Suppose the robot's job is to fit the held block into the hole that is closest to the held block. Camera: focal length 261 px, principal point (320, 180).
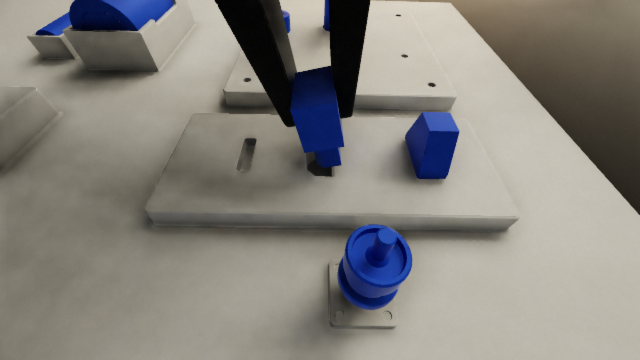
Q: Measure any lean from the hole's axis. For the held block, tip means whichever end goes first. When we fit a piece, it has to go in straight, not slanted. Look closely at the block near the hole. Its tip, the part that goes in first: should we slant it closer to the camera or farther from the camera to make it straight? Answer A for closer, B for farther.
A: B

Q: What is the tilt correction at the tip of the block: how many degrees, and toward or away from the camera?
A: 2° away from the camera

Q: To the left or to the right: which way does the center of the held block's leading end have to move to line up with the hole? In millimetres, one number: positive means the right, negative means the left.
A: -3.0

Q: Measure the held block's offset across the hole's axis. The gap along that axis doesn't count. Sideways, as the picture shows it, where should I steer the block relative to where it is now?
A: Further left

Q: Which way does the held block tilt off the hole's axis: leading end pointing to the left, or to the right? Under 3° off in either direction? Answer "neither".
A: right

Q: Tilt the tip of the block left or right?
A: Left

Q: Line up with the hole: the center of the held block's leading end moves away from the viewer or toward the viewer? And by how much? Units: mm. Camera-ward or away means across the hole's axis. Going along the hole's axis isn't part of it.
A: 0.6 mm toward
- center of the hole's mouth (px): (320, 156)
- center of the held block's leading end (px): (328, 150)
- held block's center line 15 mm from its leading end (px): (320, 115)
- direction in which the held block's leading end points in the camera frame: [0.20, 0.65, 0.73]
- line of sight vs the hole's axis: 44°
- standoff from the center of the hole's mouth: 2.7 mm
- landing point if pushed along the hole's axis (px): (328, 155)
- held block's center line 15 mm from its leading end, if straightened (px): (331, 116)
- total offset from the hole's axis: 3.0 mm
